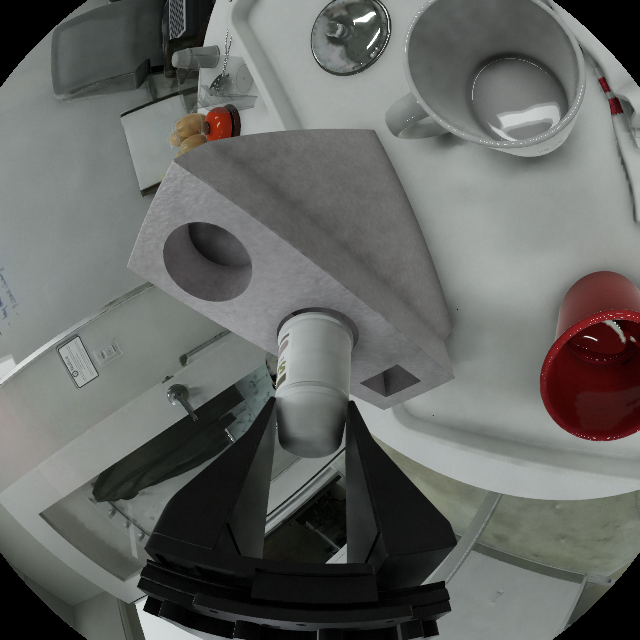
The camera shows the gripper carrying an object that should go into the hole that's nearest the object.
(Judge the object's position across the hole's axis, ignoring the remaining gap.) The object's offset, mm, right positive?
-1.1 mm
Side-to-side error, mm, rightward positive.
-1.1 mm
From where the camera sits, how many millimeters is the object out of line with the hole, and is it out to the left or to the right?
1.1 mm, to the left
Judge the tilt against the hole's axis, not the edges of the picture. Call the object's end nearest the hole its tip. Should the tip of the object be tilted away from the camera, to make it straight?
No
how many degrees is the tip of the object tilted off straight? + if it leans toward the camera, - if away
-7°
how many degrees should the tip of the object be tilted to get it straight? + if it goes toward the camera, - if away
+7°
